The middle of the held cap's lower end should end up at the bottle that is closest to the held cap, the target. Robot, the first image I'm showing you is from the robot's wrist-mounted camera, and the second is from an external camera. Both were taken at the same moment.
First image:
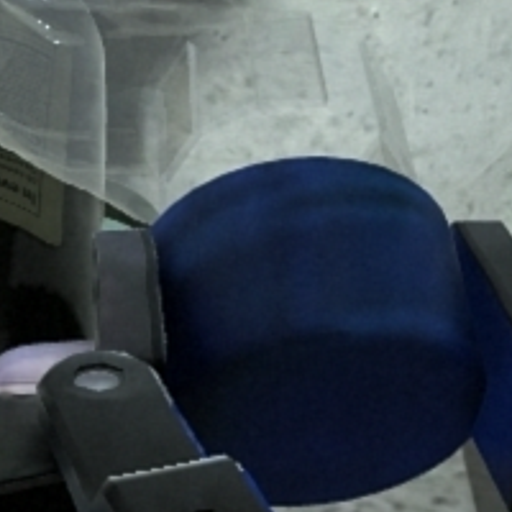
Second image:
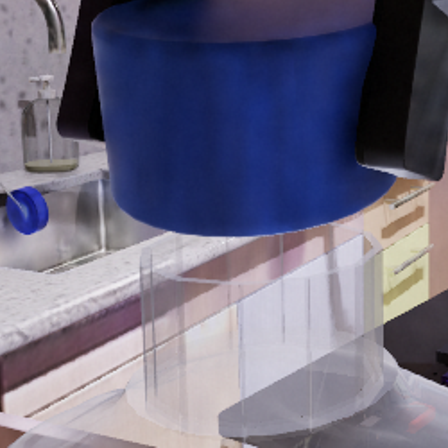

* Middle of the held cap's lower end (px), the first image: (293, 258)
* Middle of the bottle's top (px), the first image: (287, 205)
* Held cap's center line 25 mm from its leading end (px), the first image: (316, 422)
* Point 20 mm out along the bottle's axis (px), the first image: (300, 306)
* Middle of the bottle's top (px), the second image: (263, 247)
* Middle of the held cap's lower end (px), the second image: (260, 179)
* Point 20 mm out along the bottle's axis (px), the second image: (260, 118)
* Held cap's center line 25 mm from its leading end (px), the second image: (248, 16)
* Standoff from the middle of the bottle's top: 10.7 mm
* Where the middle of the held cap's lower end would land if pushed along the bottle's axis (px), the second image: (261, 248)
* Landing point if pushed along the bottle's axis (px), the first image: (286, 207)

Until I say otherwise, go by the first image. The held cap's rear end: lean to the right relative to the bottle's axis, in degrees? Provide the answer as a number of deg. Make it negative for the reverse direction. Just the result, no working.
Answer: 1

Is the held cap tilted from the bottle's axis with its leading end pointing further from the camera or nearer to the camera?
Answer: Nearer

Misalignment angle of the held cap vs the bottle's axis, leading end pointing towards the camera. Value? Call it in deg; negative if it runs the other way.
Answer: 11

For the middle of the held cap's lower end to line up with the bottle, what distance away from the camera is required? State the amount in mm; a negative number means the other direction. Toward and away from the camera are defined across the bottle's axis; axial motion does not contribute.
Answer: -0.2
